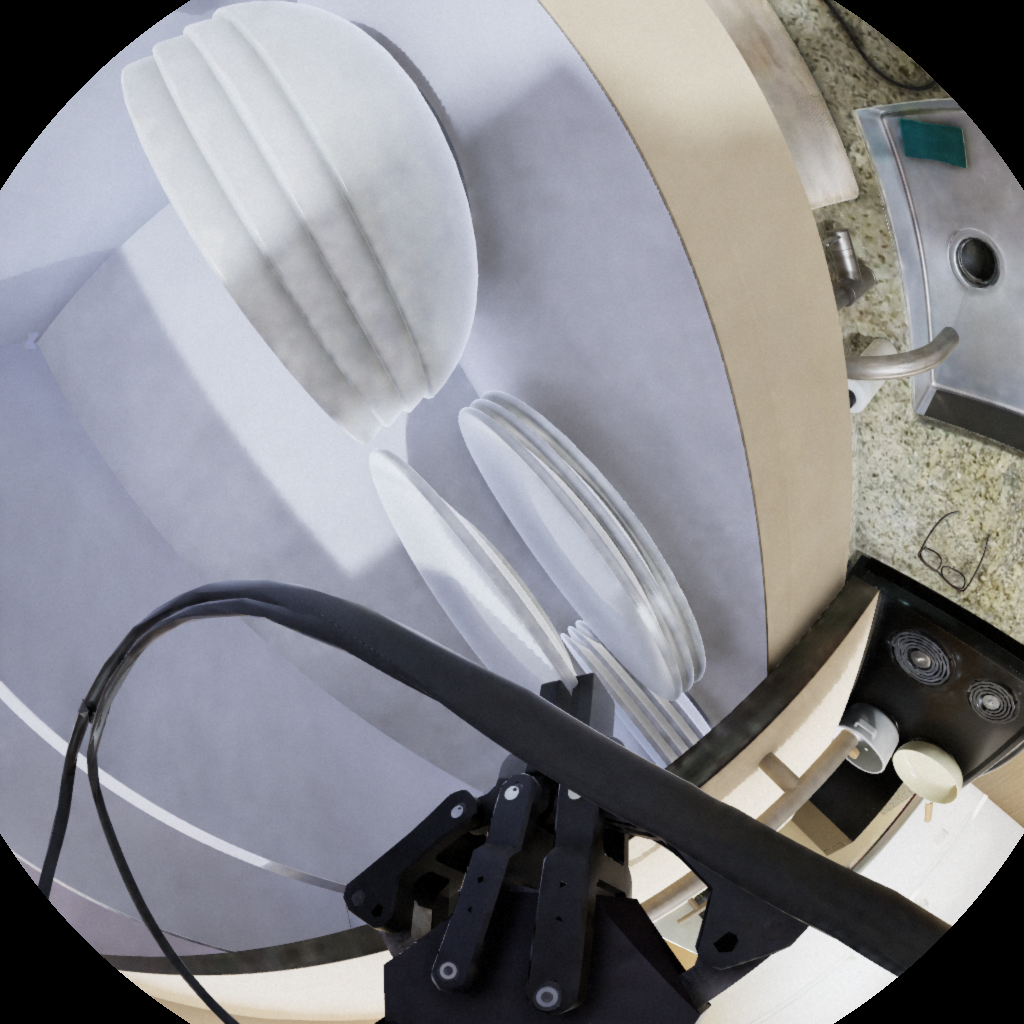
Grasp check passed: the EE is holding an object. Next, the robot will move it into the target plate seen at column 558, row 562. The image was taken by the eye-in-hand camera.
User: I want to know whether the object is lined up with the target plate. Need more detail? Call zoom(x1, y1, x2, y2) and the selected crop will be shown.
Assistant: zoom(280, 240, 810, 770)
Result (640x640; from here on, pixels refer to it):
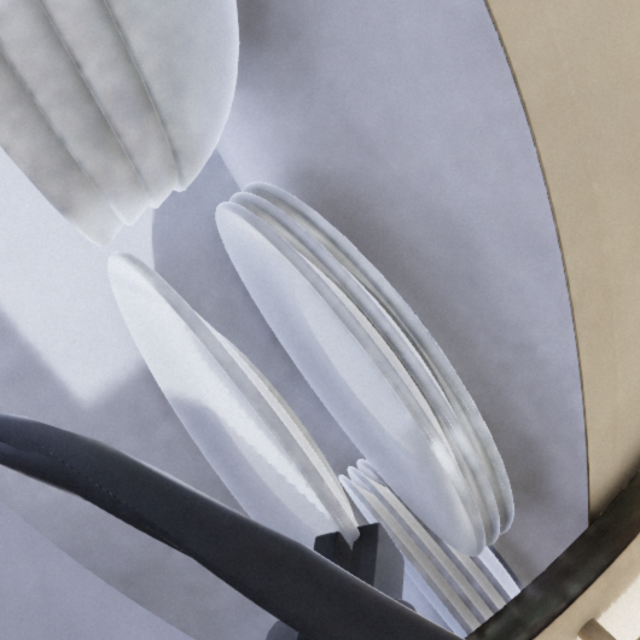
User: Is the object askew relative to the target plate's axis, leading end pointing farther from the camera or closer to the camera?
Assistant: Farther
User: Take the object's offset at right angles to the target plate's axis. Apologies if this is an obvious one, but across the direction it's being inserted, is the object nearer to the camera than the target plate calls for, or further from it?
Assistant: nearer
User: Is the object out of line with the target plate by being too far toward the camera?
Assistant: Yes
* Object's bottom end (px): [267, 437]
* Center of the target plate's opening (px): [336, 389]
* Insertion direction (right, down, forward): [0.81, -0.58, 0.11]
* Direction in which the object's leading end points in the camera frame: [0.78, -0.52, 0.34]
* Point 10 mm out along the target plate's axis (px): [321, 400]
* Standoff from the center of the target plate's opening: 42.7 mm
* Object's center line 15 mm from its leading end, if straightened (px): [242, 454]
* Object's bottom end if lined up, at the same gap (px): [269, 438]
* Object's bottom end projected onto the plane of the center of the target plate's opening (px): [338, 385]
